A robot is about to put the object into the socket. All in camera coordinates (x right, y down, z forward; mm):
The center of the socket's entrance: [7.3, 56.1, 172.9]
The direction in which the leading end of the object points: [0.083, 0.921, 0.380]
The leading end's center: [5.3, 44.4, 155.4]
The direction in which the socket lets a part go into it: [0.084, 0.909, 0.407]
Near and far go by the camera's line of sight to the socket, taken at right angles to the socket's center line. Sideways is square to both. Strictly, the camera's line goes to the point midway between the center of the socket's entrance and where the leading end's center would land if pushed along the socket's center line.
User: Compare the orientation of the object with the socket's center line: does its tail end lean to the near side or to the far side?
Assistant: far side
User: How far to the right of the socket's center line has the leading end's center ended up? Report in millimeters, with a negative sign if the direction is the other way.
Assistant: -1
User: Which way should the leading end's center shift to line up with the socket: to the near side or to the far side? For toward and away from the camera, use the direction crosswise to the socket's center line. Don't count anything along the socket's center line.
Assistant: far side
